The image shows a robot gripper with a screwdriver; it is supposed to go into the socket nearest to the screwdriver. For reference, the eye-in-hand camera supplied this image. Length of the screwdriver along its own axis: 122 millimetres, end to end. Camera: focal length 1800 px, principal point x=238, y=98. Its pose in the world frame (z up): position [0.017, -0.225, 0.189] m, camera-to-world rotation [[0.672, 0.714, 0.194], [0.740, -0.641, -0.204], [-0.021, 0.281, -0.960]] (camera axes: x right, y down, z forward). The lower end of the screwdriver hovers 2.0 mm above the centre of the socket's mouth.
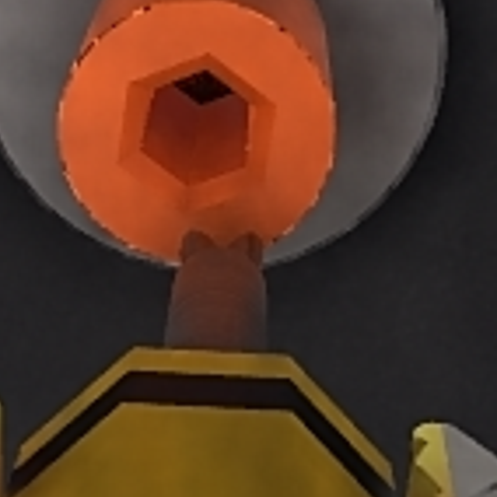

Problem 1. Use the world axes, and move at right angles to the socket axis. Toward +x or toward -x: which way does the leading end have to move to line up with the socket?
-x

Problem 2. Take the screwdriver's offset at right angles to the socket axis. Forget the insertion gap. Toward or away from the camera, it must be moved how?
Toward the camera

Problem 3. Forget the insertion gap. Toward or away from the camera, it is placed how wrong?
Too far away from the camera

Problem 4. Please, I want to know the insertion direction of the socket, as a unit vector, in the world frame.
[0.00, 0.00, -1.00]

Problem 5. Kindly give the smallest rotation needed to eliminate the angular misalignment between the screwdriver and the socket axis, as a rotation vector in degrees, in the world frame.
[5, 4, 0]

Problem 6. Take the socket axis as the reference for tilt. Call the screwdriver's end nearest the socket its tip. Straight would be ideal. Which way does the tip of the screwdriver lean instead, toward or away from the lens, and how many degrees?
Away from the lens, 6°

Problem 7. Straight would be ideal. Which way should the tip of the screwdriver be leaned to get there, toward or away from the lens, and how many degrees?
Toward the lens, 6°

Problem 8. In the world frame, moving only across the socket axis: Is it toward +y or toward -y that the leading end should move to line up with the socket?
+y

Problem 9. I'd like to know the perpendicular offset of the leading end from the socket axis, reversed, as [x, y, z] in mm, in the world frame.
[-11.4, 6.9, 0.0]
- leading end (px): x=221, y=264
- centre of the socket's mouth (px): x=196, y=135
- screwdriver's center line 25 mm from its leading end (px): x=216, y=339
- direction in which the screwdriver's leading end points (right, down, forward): [0.01, -0.17, 0.99]
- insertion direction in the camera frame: [0.02, -0.28, 0.96]
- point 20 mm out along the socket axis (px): x=186, y=201
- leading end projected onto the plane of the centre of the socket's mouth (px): x=222, y=257
